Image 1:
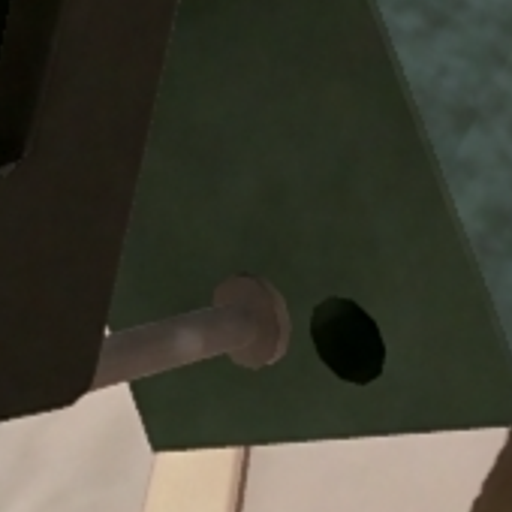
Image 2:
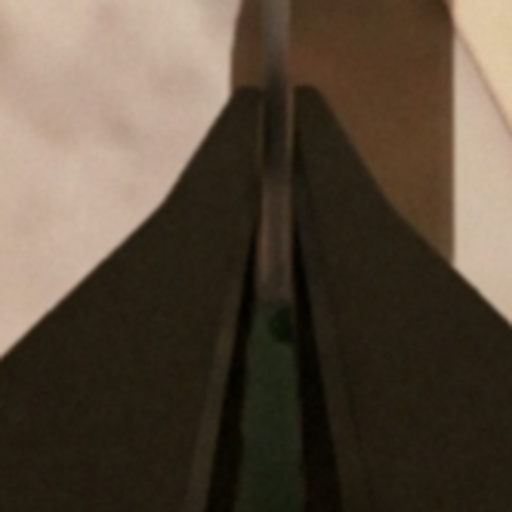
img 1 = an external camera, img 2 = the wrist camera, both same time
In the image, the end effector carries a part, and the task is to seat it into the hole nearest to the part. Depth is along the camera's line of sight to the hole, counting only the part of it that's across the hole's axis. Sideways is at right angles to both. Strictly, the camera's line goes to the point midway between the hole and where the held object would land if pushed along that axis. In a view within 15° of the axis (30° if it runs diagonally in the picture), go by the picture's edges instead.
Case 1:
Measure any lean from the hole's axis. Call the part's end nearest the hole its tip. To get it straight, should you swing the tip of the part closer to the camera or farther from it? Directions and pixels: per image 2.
closer
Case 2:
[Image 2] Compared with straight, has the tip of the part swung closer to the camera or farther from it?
farther
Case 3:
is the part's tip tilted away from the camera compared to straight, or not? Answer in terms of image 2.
yes
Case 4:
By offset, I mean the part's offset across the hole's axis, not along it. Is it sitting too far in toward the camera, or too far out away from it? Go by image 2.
Too far in toward the camera
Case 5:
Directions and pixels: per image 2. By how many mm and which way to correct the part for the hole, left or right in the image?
2.7 mm right
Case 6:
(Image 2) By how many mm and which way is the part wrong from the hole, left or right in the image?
2.7 mm left
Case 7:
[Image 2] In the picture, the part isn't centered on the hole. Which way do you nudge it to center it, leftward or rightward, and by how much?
Rightward, 2.7 mm
